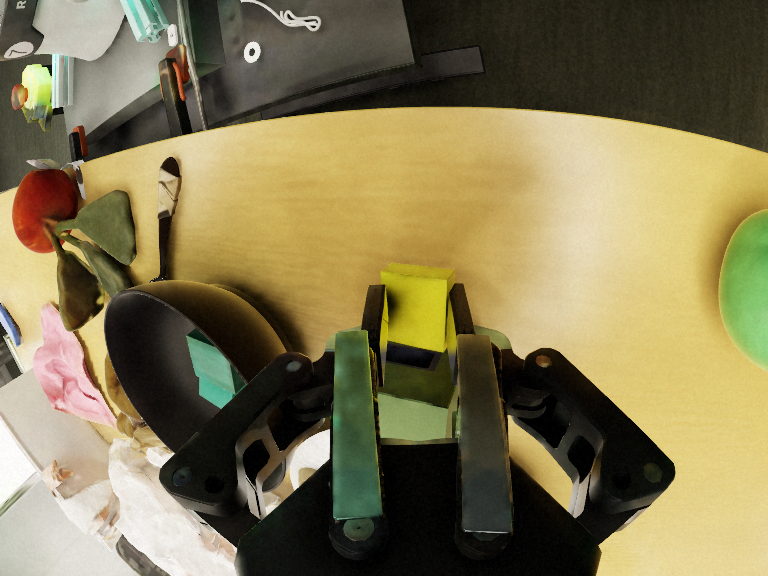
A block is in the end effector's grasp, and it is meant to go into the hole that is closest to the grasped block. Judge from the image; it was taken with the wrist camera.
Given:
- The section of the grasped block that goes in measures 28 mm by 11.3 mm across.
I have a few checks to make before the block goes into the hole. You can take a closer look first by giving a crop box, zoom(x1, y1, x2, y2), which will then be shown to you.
zoom(320, 220, 510, 410)
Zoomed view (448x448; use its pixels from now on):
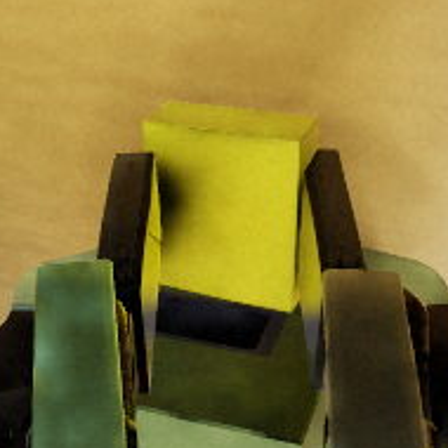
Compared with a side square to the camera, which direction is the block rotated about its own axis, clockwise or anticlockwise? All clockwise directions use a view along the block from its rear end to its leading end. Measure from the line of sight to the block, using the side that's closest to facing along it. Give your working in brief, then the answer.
Across its leading end, its midline runs from (163,269) to (301,299)
Square to the camera, that would run from (155,284) to (305,283)
So it's rolled about 23° clockwise
Answer: clockwise
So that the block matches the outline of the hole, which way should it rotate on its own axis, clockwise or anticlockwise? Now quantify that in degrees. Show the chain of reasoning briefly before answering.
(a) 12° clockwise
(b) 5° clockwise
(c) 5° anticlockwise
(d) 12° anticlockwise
Across its leading end, its midline runs from (163,269) to (301,299)
Matched to the hole, that would run from (160,273) to (303,295)
So it's rolled about 5° clockwise
Answer: c
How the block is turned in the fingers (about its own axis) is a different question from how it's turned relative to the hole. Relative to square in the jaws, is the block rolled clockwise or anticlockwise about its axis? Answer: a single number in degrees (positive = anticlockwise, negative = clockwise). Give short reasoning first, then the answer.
Across its leading end, its midline runs from (163,269) to (301,299)
Square in the fingers, that would run from (155,285) to (305,283)
So it's rolled about 24° clockwise
Answer: -24
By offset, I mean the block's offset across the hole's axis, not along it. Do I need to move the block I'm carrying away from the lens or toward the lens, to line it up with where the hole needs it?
I need to move it away from the lens.
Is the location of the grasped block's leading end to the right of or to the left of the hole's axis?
right
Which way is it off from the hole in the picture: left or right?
Right
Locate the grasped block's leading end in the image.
(230,284)
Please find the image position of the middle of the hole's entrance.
(192,319)
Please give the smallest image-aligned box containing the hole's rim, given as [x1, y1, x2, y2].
[112, 289, 271, 351]
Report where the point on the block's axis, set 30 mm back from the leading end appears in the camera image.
(229,132)
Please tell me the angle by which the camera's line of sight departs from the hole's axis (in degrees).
55°
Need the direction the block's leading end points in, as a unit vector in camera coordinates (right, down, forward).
[0.04, 0.92, 0.40]
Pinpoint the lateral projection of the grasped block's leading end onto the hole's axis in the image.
(192,263)
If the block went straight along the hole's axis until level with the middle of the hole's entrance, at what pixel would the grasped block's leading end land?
(229,340)
